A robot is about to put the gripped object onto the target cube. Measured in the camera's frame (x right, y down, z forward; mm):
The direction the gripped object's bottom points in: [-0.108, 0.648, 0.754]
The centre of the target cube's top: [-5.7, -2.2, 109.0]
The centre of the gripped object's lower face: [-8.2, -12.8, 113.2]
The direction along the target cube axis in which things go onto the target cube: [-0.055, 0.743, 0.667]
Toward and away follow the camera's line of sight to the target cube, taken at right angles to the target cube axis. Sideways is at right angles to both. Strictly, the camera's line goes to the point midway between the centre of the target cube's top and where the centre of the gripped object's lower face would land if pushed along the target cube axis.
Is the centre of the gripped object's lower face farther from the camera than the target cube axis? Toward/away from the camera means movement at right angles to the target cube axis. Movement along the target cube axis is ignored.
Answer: yes
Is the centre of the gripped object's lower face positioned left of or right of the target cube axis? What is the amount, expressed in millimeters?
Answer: left, 2.4 mm
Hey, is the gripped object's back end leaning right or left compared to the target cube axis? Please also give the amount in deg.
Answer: right, 3°
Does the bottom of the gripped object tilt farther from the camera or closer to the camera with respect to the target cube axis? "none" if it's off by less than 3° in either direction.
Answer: farther
